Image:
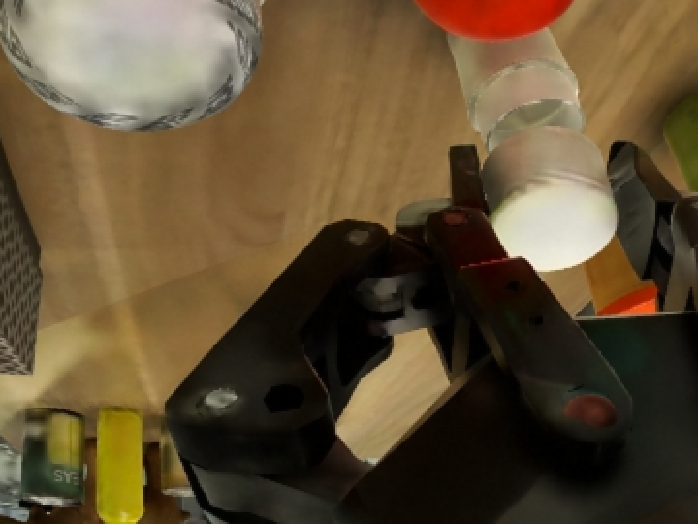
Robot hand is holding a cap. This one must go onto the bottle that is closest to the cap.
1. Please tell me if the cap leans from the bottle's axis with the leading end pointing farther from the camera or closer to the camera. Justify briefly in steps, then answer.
Leading end at (542, 174)
20 mm back along its center line: (554, 232)
If it were straight, that would be at (564, 239)
The difference has a component of 7.9 px closer to the camera
At about 1.86 px/mm, that's 7.9 / 1.86 = 4.2 mm
Its tail end leans asin(4.2 / 20) = 12° that way, so its leading end points farther from the camera
Answer: Farther
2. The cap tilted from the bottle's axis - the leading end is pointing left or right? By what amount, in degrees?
Right, 5 deg
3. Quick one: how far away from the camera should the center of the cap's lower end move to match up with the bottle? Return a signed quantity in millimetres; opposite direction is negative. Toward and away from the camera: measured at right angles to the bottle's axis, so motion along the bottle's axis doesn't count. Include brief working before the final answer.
Leading end at (542, 174), bottle at (536, 135)
Gap along the axis ≈ 15.1 mm
Pushed straight on, it lands at (526, 131)
Its miss has a component of 7.2 px closer to the camera
Scale that way ≈ 2.15 px/mm
Offset = 7.2 / 2.15 = 3.3 mm
Answer: +3.3
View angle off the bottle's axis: 54 deg
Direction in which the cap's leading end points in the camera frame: [-0.06, -0.68, 0.73]
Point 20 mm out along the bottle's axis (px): (556, 193)
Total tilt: 13 deg
